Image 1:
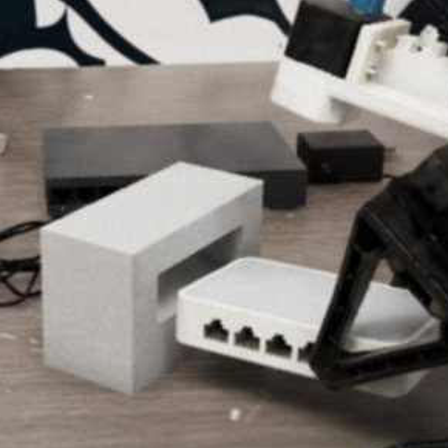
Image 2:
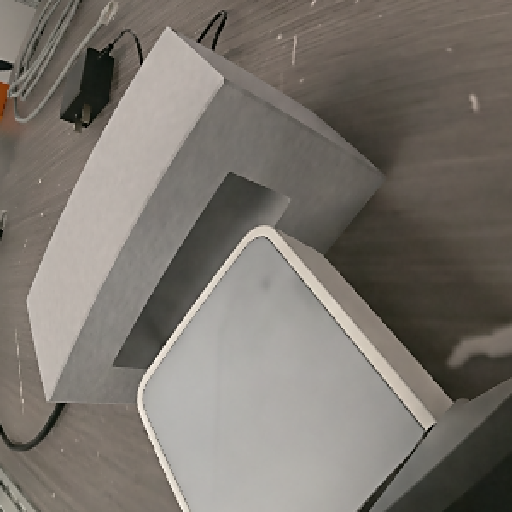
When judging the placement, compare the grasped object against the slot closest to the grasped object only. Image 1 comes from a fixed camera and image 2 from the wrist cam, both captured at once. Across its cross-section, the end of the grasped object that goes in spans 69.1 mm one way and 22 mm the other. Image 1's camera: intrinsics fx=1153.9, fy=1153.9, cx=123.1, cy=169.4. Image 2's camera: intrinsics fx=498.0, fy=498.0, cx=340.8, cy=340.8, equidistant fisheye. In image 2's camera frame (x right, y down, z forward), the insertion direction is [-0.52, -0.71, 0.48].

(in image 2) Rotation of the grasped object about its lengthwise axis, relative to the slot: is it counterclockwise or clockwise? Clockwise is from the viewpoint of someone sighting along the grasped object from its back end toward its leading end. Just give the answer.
Clockwise
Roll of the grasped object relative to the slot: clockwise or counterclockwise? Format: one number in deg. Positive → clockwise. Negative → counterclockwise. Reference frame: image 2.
6
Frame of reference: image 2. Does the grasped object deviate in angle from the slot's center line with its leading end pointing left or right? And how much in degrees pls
Left, 1 degree
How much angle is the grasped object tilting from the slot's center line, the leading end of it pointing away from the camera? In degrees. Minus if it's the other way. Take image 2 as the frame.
3
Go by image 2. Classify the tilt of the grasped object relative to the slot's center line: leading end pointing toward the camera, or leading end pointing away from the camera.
Away
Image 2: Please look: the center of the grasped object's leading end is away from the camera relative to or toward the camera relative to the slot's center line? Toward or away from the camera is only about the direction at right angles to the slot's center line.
Away
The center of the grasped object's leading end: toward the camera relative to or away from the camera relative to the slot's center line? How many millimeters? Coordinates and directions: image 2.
Away, 9.3 mm
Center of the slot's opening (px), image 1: (201, 272)
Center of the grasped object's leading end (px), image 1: (208, 295)
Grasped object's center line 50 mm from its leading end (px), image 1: (311, 319)
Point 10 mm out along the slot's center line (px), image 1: (220, 277)
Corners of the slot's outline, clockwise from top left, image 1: (157, 274), (242, 224), (241, 270), (157, 325)
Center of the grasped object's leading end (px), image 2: (215, 319)
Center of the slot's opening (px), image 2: (195, 286)
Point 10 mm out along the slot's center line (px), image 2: (207, 309)
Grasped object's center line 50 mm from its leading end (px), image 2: (298, 452)
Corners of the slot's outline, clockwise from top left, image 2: (229, 171), (294, 199), (173, 370), (111, 366)
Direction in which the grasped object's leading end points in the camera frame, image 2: [-0.53, -0.67, 0.52]
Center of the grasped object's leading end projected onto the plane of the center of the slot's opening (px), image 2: (207, 303)
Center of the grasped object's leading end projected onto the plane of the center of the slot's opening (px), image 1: (195, 291)
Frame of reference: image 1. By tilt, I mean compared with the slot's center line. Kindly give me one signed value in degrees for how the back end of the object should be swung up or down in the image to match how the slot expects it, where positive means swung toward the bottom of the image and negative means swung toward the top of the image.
+3°
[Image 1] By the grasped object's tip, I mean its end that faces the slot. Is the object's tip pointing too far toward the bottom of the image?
Yes
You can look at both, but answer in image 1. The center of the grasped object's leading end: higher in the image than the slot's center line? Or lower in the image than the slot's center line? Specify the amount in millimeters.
Lower, 9.3 mm
